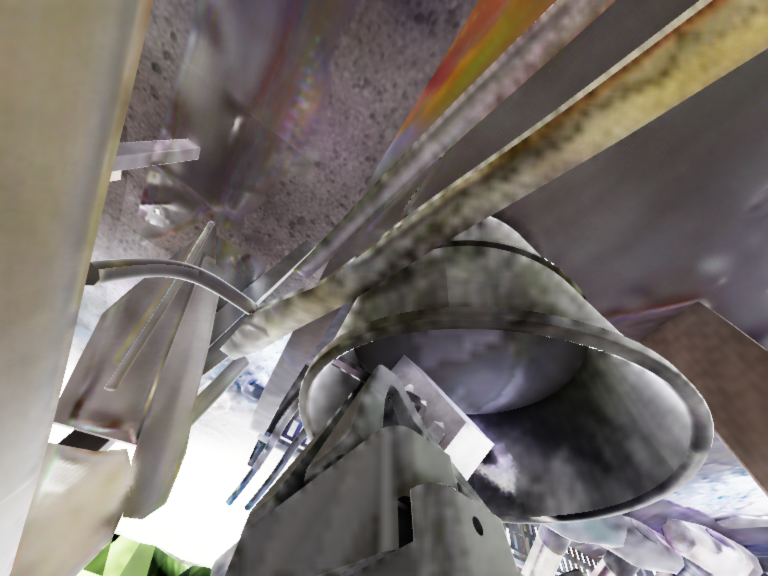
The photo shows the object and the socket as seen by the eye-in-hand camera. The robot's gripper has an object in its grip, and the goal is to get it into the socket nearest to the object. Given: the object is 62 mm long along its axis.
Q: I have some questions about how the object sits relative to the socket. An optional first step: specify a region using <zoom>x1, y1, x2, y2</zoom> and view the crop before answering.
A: <zoom>330, 340, 440, 450</zoom>
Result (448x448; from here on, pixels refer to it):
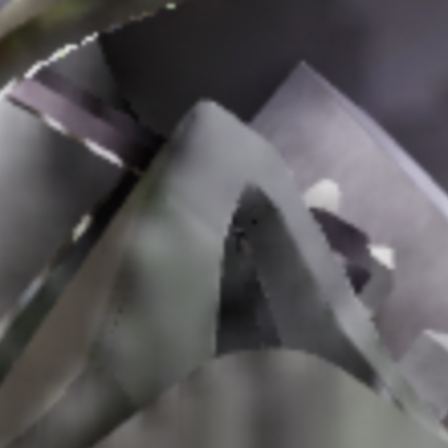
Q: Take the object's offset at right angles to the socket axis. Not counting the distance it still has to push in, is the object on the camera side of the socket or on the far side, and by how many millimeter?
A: On the camera side, 8 mm.
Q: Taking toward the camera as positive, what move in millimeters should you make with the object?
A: -8 mm
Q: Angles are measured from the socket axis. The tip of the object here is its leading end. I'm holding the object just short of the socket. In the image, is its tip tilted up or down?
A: Up
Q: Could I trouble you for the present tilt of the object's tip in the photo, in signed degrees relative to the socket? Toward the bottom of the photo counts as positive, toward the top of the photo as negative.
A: -5.7°
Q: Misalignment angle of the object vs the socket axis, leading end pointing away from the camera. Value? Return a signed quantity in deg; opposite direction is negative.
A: 5.3
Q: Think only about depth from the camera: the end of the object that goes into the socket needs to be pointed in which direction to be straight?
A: Toward the camera
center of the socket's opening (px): x=362, y=285
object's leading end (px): x=344, y=270
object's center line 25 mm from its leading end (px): x=215, y=194
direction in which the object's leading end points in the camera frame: [0.74, 0.57, 0.35]
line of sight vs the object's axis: 50.8°
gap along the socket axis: 9 mm
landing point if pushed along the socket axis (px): x=389, y=305
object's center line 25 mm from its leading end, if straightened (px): x=219, y=172
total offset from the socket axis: 8 mm
